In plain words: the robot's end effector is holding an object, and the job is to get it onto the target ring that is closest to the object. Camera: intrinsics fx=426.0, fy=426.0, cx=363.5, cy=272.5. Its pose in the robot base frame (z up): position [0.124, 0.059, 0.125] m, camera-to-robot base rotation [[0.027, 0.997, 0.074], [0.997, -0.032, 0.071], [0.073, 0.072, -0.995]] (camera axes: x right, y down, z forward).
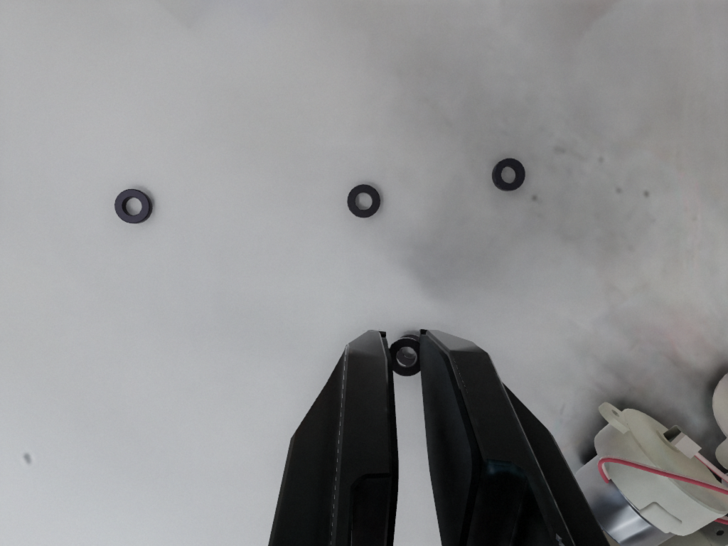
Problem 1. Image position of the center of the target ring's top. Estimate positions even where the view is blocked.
(411, 350)
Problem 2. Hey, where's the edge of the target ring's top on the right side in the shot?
(427, 350)
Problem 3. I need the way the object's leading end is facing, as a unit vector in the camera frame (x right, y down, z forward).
[0.01, 0.05, 1.00]
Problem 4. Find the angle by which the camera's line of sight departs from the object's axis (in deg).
9 degrees
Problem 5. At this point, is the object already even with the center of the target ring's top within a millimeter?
No
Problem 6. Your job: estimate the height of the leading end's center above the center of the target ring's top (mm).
18 mm
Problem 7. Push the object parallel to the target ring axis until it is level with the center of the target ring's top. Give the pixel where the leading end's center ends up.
(395, 340)
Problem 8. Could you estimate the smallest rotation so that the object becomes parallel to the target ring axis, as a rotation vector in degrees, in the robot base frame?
[-5, 7, 0]
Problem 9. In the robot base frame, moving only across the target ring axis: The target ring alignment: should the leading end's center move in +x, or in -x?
+x
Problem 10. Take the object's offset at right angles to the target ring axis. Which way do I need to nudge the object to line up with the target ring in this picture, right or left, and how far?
Right, 5 mm
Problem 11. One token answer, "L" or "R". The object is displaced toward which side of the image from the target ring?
L
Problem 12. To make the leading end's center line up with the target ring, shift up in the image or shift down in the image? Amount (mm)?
Down, 3 mm
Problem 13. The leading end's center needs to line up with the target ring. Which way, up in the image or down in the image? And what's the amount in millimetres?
Down, 3 mm
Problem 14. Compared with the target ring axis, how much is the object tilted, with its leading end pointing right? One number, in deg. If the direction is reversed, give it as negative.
5
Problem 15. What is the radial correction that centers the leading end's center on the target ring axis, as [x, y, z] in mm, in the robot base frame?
[3.4, 4.6, 0.0]
